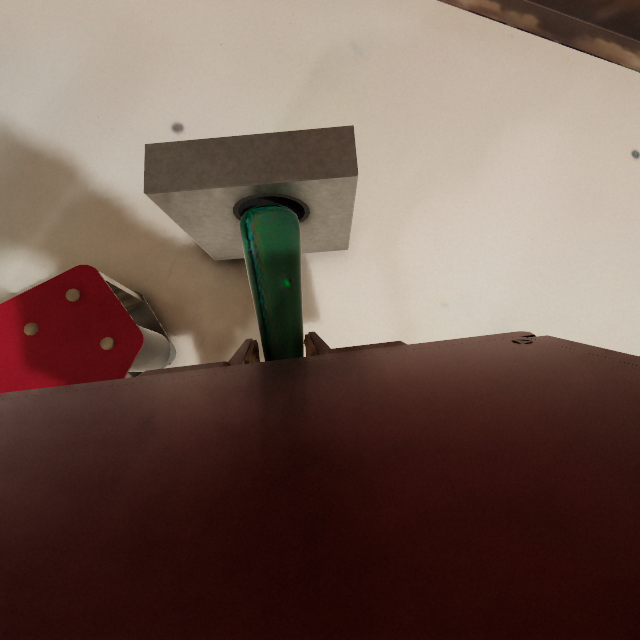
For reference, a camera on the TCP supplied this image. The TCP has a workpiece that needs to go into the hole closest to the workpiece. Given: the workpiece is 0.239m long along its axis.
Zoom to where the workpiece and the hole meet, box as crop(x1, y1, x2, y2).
crop(100, 150, 350, 400)
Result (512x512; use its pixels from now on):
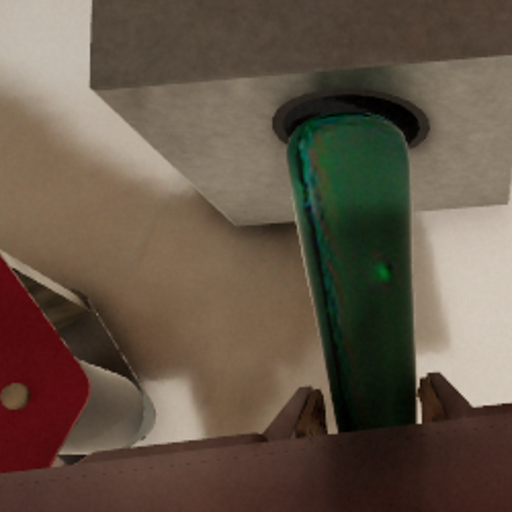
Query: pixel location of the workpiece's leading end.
x=346, y=134
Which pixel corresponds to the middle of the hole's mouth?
x=352, y=128
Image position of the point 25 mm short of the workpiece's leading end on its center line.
x=356, y=223
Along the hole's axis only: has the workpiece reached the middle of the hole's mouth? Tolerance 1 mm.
yes
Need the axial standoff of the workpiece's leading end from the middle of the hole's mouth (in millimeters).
0.4
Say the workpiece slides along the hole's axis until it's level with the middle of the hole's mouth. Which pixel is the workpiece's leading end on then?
x=346, y=132
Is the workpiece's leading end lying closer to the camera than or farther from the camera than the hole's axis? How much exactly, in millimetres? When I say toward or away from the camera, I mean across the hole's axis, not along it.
2.2 mm farther
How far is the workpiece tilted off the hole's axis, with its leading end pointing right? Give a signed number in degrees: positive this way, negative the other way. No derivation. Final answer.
-3
